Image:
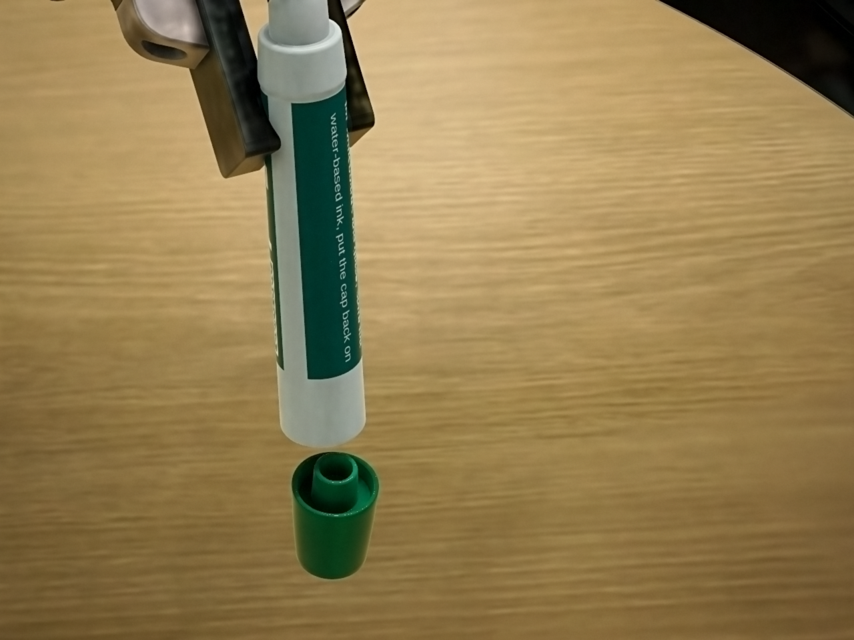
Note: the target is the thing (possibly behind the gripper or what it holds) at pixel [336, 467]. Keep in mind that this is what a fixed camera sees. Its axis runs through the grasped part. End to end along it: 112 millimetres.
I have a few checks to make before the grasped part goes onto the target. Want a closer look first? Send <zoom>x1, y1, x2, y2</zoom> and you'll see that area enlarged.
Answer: <zoom>240, 310, 450, 520</zoom>
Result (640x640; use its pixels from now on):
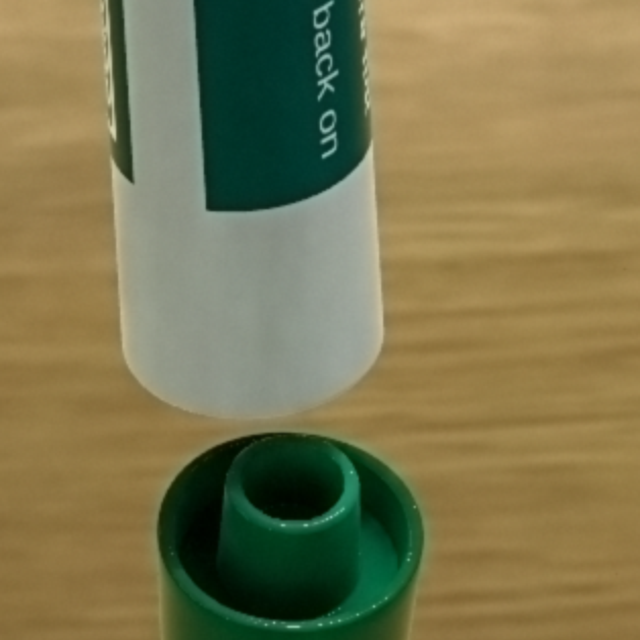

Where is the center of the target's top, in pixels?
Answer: [292, 480]

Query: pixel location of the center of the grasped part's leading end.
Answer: [253, 344]

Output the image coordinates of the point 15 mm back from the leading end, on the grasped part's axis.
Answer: [242, 169]

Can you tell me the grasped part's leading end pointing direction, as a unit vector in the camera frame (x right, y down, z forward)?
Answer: [0.02, 0.83, 0.56]

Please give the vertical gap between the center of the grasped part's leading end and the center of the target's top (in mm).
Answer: 4.3

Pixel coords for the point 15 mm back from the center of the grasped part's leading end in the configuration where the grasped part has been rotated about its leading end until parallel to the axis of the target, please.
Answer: [260, 196]

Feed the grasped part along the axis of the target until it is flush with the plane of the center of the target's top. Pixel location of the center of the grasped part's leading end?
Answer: [251, 385]

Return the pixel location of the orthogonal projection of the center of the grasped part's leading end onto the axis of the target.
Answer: [294, 439]

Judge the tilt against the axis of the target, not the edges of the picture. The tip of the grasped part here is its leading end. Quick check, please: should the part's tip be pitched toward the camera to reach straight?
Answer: No

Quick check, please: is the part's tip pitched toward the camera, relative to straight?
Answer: Yes

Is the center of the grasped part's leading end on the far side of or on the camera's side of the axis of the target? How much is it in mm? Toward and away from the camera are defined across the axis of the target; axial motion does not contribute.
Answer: 8.7 mm to the far side

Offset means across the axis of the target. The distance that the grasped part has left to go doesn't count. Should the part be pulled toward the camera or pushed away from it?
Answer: pulled

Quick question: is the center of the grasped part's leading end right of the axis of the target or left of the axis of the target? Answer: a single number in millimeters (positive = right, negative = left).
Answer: -3.2

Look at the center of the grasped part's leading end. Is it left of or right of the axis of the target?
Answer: left

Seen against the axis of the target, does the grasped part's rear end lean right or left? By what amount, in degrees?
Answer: 5° left
